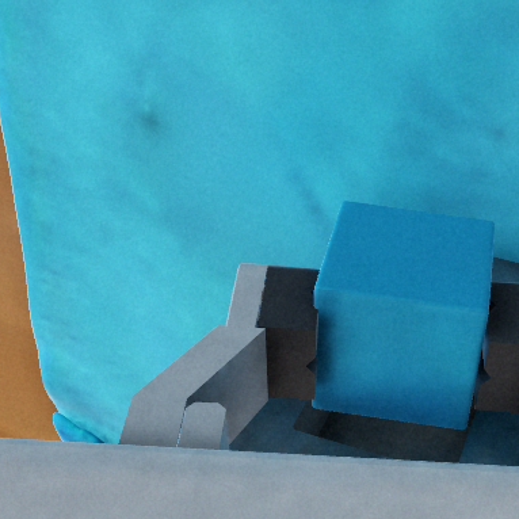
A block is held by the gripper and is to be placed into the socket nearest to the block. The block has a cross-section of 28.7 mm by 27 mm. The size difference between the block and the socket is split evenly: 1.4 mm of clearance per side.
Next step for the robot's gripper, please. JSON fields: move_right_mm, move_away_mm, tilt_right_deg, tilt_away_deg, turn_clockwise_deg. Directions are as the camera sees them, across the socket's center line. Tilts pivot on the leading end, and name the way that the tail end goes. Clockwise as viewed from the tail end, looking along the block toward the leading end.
{"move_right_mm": 0.2, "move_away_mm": -1.9, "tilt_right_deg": 0, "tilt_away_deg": 1, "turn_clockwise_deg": 10}
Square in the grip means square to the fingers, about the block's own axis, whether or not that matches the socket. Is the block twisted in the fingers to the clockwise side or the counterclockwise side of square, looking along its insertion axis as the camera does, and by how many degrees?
the clockwise side, 7 degrees
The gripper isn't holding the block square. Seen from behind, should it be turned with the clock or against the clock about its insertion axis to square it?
It should be turned against the clock.
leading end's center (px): (397, 370)
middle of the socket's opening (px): (395, 398)
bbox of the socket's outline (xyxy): [291, 332, 489, 476]
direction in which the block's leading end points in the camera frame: [-0.09, 0.75, 0.66]
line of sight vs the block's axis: 46°
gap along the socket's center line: 6 mm
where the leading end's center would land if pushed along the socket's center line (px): (394, 391)
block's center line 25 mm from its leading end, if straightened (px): (409, 267)
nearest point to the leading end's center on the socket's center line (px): (397, 377)
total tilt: 1°
